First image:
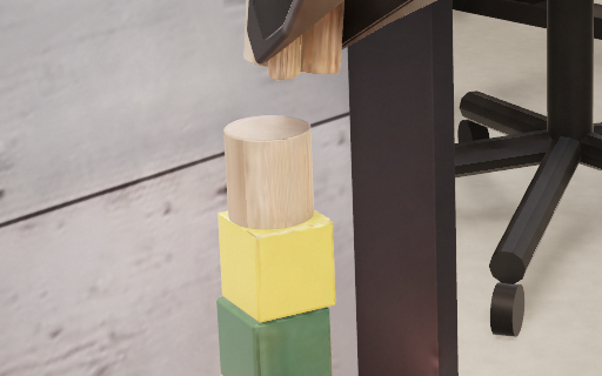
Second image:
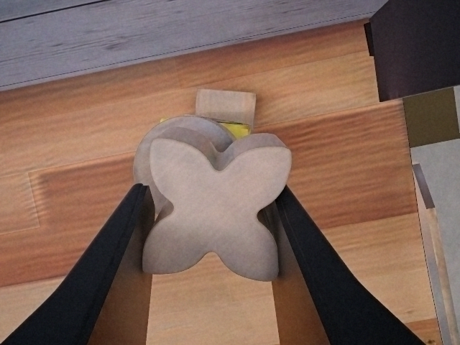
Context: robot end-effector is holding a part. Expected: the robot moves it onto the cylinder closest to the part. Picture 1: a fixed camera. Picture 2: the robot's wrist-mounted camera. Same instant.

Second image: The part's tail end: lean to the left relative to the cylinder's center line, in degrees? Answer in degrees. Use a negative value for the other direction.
-3.1
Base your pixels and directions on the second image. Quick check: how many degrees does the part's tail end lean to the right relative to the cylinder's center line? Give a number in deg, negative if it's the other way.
3.1
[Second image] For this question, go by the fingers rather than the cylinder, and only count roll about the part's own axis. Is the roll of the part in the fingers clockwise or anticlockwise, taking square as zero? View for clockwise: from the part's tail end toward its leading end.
clockwise
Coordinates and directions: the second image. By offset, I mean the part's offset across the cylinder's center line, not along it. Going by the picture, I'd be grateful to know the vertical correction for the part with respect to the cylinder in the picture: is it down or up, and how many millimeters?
Up, 2 mm
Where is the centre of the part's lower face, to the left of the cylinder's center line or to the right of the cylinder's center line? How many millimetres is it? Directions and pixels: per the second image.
right, 9 mm
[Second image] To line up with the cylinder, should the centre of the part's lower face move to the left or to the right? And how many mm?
left, 9 mm
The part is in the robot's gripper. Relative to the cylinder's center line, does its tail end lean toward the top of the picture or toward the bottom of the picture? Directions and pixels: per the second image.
down
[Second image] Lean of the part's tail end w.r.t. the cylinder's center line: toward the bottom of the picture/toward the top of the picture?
down
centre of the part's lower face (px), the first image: [291, 66]
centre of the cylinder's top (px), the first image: [267, 127]
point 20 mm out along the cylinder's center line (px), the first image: [264, 68]
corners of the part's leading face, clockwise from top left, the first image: [240, 58], [307, 51], [343, 73], [275, 81]
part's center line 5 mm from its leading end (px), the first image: [292, 51]
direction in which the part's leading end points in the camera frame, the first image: [-0.05, 0.93, 0.37]
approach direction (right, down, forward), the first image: [0.04, 0.95, 0.32]
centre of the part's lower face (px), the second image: [217, 184]
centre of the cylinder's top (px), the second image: [186, 170]
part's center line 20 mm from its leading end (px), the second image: [215, 206]
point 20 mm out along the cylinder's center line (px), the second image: [174, 177]
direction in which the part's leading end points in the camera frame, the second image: [-0.01, -0.17, 0.99]
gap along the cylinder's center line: 19 mm
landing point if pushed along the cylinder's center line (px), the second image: [222, 176]
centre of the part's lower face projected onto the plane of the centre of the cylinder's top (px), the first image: [293, 123]
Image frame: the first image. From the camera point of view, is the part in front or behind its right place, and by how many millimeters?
Behind, 4 mm
